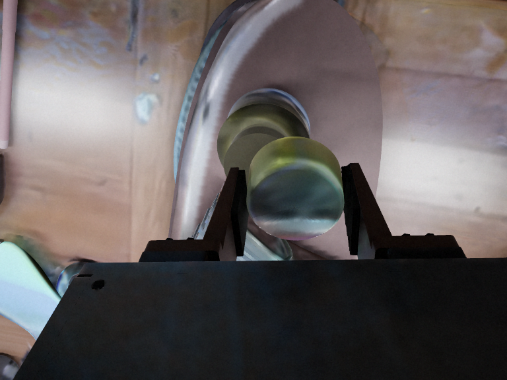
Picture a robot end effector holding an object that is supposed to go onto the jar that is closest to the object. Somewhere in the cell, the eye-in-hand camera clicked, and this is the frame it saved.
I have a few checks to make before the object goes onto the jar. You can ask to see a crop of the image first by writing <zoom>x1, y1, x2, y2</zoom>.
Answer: <zoom>160, 60, 370, 270</zoom>
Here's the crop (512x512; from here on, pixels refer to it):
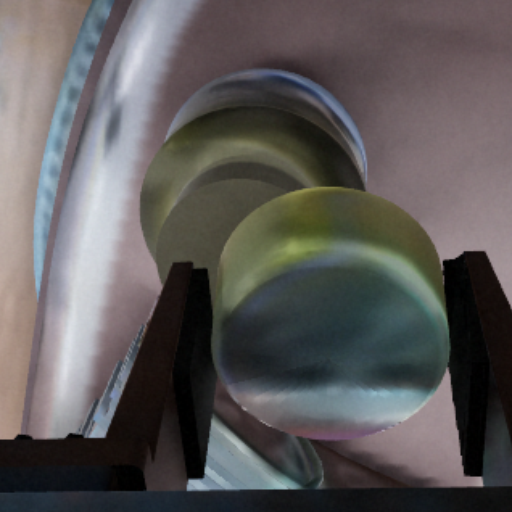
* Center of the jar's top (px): (242, 262)
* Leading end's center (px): (329, 287)
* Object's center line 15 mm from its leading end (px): (329, 332)
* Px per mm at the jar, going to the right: 4.6
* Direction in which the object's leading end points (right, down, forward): [0.07, -0.62, 0.78]
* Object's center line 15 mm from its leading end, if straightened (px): (329, 317)
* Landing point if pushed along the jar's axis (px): (328, 270)
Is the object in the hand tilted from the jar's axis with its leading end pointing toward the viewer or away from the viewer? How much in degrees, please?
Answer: 14 degrees toward
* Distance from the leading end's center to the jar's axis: 19 mm
